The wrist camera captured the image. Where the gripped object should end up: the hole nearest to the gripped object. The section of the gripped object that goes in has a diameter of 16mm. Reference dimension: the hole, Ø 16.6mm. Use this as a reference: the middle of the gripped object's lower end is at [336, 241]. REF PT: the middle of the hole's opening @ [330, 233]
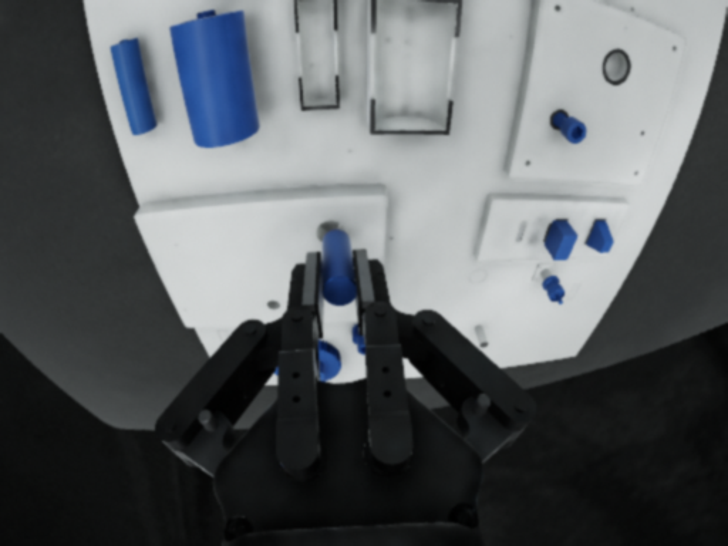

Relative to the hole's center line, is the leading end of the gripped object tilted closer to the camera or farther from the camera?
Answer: farther

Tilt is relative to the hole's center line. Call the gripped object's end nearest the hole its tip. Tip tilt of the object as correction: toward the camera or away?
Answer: As correction, the tip should be tilted 12° toward the camera.

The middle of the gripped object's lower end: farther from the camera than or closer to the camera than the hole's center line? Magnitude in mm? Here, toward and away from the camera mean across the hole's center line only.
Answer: 0 mm

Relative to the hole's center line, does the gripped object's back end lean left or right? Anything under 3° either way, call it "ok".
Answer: ok

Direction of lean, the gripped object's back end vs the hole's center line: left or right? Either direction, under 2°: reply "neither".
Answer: neither

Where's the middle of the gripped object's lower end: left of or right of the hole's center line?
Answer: right

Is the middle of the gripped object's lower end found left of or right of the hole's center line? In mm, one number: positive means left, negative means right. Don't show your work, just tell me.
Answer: -3

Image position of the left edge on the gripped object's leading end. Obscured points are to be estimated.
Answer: [322, 242]

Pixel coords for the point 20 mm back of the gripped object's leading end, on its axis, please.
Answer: [337, 259]

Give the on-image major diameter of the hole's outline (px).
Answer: 29

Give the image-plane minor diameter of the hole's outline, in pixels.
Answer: 23

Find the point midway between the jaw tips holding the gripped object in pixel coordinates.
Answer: [337, 274]

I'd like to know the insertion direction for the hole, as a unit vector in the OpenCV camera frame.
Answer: [-0.07, -0.69, 0.72]

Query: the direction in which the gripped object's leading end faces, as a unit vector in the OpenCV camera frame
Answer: [-0.09, -0.52, 0.85]

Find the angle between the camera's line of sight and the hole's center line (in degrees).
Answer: 37

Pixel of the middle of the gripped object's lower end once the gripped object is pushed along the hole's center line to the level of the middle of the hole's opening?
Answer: [336, 233]
